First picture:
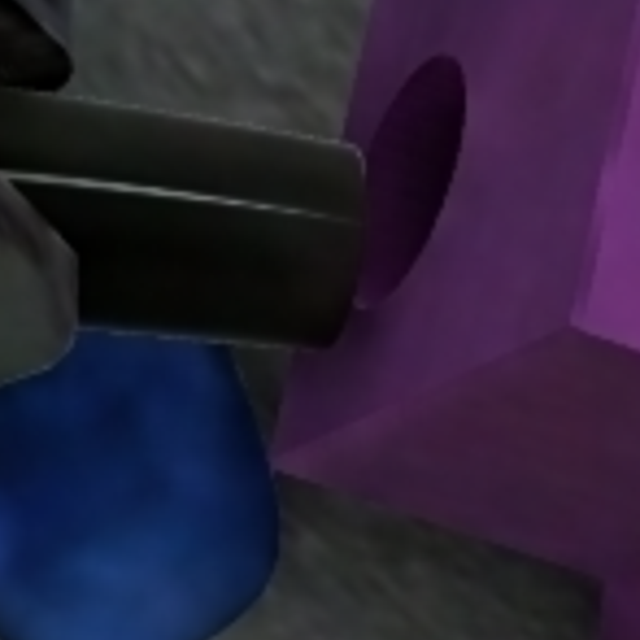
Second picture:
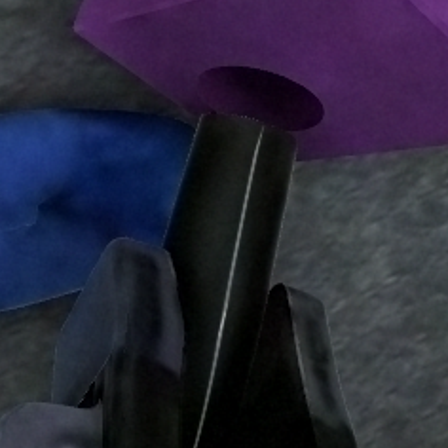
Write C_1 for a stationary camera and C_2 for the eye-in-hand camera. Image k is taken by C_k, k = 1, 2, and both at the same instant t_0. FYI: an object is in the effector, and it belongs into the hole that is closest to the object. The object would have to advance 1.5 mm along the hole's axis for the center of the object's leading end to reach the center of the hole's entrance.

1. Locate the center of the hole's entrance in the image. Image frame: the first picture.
(403, 181)

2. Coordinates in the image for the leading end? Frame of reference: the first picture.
(340, 248)

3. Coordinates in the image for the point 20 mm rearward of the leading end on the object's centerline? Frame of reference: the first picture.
(53, 209)

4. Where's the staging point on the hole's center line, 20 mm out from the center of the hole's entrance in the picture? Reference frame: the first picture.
(135, 85)

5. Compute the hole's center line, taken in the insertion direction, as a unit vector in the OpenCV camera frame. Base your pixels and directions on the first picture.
[0.89, 0.30, 0.34]

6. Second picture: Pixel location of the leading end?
(249, 128)

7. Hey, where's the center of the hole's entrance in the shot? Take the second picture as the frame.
(258, 100)

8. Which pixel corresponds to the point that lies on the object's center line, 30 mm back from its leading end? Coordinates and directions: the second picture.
(194, 346)

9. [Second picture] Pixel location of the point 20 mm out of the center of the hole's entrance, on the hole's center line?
(223, 239)

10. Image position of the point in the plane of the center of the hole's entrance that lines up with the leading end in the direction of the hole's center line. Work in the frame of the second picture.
(252, 118)

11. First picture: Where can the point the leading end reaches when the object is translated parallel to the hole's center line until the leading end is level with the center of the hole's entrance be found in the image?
(360, 255)

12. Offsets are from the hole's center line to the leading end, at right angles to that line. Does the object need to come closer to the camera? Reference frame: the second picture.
Yes.

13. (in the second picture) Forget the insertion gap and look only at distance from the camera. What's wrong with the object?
Too far from the camera.

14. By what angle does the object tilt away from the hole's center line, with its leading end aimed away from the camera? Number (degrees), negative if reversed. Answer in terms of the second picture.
-13
